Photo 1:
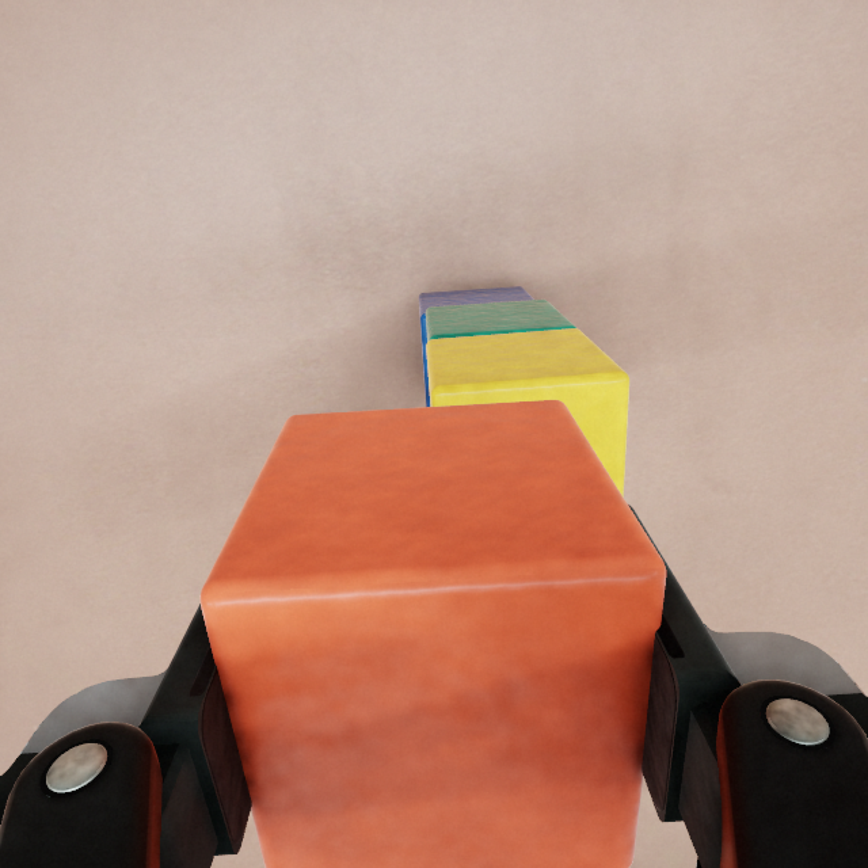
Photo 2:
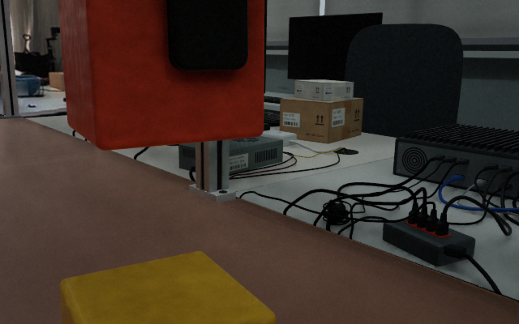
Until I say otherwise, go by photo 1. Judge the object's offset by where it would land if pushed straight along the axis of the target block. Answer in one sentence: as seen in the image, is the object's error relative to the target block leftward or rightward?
Its error is leftward.
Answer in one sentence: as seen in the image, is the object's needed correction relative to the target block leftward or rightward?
Its needed correction is rightward.
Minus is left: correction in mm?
24.7 mm
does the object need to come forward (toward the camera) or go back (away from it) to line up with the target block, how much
back, 15.6 mm
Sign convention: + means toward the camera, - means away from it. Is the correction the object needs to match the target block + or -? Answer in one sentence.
The correction is -.
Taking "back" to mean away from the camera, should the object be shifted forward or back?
back
